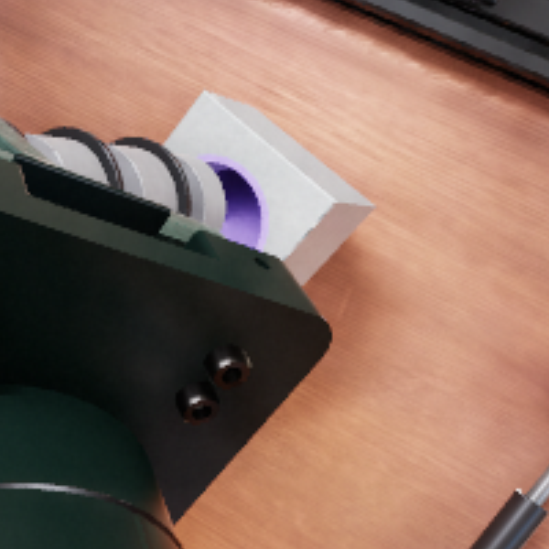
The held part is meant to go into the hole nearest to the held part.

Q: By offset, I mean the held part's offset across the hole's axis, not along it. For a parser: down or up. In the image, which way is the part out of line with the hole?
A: up
